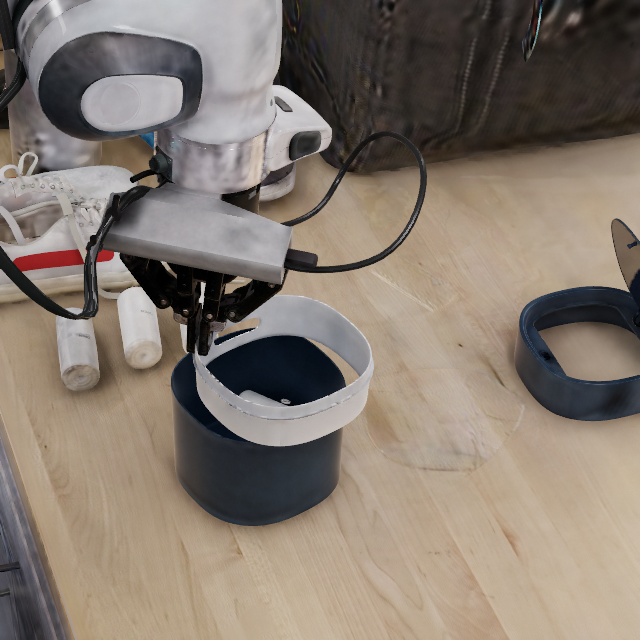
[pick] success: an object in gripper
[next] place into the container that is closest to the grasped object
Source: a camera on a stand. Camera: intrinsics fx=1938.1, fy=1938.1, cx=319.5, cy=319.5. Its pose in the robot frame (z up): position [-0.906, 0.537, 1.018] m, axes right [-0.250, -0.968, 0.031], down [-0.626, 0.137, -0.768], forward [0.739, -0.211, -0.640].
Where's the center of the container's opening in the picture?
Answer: [258, 383]

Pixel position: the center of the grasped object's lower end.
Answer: [282, 388]

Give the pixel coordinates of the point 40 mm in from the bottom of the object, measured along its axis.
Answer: [283, 350]

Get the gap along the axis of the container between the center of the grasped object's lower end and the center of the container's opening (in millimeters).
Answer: 20.4 mm

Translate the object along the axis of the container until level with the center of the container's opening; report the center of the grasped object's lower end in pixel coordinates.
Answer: [281, 407]

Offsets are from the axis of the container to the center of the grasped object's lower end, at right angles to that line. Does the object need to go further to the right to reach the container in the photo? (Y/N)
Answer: N

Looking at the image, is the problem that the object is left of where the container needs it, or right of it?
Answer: It's right of it.

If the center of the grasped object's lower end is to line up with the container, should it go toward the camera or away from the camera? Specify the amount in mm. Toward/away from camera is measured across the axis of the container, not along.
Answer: Away, 28.5 mm

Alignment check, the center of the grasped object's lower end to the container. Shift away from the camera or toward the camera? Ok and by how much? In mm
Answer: Away, 28.5 mm

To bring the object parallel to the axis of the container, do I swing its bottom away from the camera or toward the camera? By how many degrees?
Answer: Away, 1 degree

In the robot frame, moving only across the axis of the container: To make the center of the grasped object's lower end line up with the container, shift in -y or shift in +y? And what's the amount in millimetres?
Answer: +y, 11.8 mm

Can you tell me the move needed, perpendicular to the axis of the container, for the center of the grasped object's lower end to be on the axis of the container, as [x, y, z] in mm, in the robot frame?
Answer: [32.3, 11.8, 0.0]

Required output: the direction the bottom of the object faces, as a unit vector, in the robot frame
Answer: [-0.01, 0.02, -1.00]

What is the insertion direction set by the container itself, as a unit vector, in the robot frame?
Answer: [0.00, 0.00, -1.00]

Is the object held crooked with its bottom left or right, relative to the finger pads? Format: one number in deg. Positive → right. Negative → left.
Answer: 3
